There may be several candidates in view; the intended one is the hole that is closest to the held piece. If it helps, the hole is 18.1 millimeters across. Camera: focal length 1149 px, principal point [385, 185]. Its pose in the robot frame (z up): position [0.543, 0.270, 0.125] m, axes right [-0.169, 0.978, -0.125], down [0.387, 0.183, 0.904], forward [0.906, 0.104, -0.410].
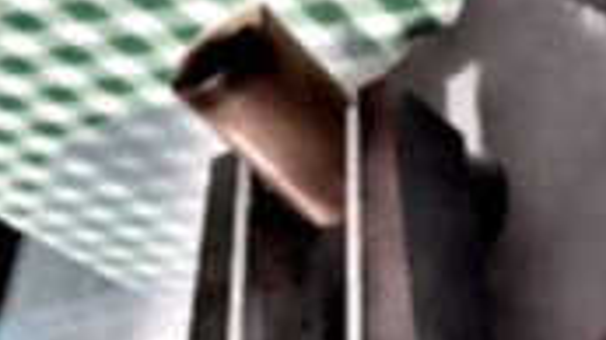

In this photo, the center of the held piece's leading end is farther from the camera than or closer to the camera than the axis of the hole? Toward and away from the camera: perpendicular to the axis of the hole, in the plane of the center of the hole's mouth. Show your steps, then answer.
Leading end at [352, 183], hole at [453, 213]
Gap along the axis ≈ 12.0 mm
Pushed straight in, it lands at [414, 217]
Its miss has a component of 31.2 px farther from the camera
Scale that way ≈ 5.07 px/mm
Offset = 31.2 / 5.07 = 6.2 mm
Answer: Farther
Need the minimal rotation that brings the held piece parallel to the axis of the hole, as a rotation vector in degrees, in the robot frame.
[-13, 10, 1]
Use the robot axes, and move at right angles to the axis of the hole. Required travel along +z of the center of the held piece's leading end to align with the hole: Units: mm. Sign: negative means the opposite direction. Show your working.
Move down in the image ≈ -2.9 mm, along [0.42, -0.32, 0.85]
Move farther from the camera ≈ -6.2 mm, along [0.68, -0.51, -0.53]
z: -2.9 × 0.85 + -6.2 × -0.53 = 0.8 mm
Answer: +0.8
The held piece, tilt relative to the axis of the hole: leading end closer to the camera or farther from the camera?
Closer
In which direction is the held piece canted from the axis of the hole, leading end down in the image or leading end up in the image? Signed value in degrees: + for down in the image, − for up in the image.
+14
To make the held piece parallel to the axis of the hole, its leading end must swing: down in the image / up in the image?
Up
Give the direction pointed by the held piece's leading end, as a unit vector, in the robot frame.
[0.60, 0.75, 0.27]
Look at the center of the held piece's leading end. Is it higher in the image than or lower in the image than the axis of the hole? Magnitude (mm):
Lower, 2.9 mm
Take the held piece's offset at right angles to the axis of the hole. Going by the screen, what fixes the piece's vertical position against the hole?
Bring it higher
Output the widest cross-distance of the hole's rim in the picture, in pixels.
140 px
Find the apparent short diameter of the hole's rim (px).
95 px
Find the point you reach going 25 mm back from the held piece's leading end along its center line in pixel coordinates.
[220, 50]
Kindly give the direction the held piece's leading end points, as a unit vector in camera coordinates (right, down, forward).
[0.60, 0.62, 0.51]
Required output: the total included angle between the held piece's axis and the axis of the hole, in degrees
16°
